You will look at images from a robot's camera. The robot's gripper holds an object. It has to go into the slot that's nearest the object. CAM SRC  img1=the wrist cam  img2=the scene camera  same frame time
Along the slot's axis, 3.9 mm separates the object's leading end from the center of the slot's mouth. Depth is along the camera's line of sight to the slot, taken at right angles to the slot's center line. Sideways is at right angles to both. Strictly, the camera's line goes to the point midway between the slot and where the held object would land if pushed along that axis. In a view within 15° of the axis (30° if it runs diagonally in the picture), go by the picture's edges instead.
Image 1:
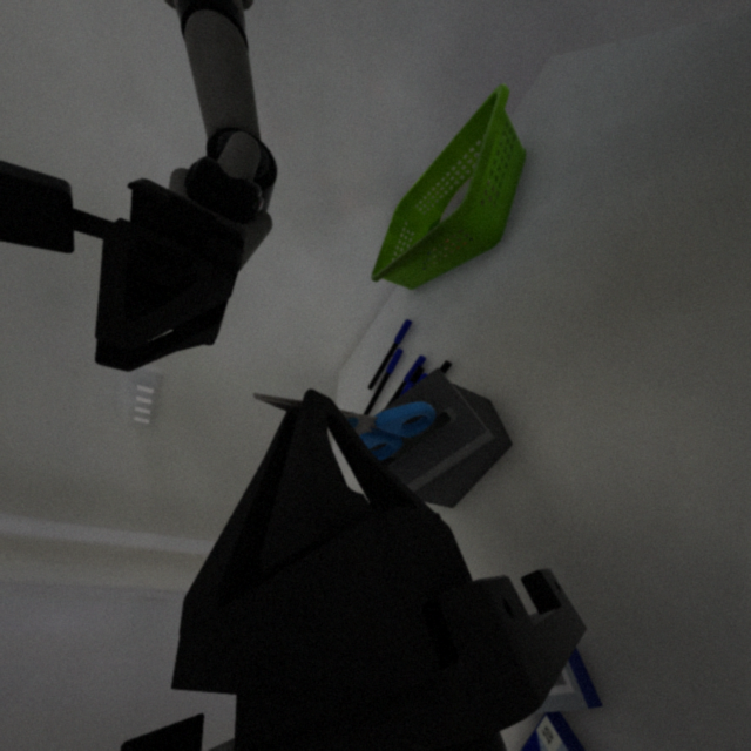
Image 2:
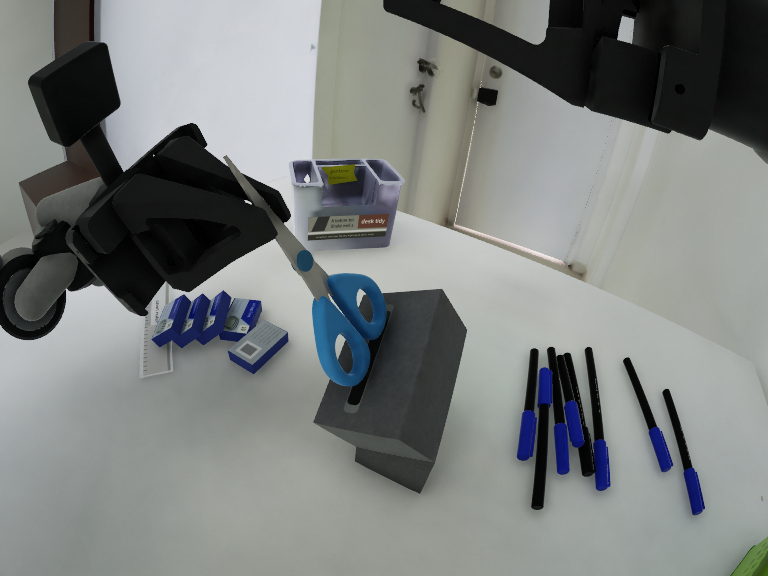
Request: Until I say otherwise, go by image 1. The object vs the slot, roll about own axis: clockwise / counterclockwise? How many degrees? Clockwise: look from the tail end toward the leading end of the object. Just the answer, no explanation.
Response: 0°

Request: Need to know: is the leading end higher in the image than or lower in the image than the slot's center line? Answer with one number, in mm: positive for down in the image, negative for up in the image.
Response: -0.5

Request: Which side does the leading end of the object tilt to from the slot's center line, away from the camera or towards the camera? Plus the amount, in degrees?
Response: 5° towards

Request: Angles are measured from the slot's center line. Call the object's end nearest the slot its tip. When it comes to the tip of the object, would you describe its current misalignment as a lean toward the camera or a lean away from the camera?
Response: Toward

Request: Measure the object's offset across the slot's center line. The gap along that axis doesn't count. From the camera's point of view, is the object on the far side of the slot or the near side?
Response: The far side

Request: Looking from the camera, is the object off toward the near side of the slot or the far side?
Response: Far side
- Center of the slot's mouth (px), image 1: (414, 439)
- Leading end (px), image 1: (408, 437)
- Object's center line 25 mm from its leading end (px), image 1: (391, 433)
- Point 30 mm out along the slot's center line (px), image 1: (398, 435)
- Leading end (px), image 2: (371, 349)
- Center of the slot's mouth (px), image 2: (369, 355)
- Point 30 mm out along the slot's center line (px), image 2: (341, 328)
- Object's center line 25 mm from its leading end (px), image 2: (351, 324)
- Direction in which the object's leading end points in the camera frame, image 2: [0.41, 0.65, 0.64]
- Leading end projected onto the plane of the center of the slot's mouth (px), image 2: (374, 352)
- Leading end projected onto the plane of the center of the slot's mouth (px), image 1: (409, 438)

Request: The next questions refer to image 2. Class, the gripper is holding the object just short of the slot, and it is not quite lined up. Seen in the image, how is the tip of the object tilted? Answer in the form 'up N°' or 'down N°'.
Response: down 4°

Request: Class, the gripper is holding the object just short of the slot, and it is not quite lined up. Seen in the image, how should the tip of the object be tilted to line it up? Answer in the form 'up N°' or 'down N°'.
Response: up 4°
